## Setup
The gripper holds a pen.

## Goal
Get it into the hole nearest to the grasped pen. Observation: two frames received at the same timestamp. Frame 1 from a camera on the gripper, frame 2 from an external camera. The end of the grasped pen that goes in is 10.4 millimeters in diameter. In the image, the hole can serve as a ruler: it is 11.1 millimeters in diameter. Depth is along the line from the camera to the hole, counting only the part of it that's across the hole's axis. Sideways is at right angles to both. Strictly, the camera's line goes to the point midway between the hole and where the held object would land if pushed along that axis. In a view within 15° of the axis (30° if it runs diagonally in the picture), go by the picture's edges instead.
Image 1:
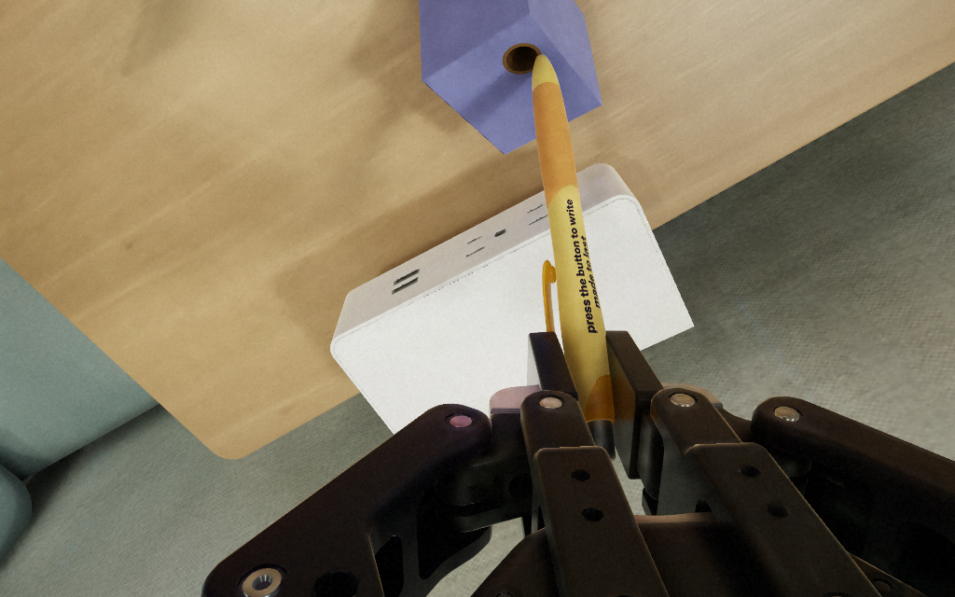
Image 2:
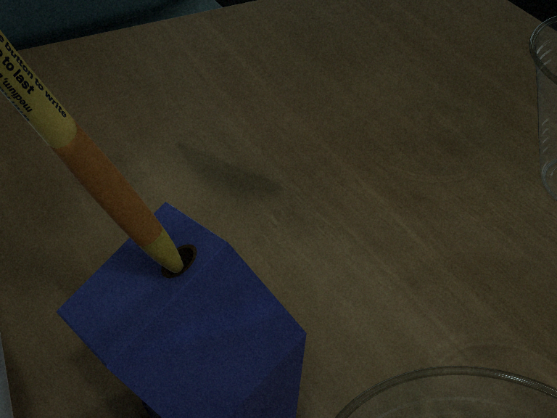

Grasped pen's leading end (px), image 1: (541, 58)
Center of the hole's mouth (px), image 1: (522, 59)
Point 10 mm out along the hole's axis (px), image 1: (524, 80)
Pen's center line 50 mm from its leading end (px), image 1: (558, 172)
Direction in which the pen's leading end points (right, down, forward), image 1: [-0.06, -0.87, 0.48]
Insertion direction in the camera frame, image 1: [-0.07, -0.89, 0.45]
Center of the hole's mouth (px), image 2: (178, 261)
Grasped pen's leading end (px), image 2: (178, 268)
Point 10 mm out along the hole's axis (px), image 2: (160, 241)
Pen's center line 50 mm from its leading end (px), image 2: (82, 157)
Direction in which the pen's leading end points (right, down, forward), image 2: [0.49, 0.67, 0.57]
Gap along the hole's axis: 2.1 mm
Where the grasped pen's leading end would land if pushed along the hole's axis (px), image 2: (182, 272)
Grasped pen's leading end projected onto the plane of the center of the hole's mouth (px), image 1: (540, 54)
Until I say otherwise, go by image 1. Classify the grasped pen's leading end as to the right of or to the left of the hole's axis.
Right
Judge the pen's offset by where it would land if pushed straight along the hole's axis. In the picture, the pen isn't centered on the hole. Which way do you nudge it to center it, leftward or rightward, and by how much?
Leftward, 6.5 mm
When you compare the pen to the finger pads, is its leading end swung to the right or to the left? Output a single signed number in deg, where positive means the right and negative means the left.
-1.7
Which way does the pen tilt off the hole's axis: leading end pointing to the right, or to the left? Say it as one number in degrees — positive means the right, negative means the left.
0.2
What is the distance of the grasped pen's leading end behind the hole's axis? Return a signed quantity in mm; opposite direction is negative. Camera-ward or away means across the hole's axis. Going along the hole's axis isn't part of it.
-0.5
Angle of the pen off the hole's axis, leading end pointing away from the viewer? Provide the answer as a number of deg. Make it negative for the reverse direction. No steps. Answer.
1.9
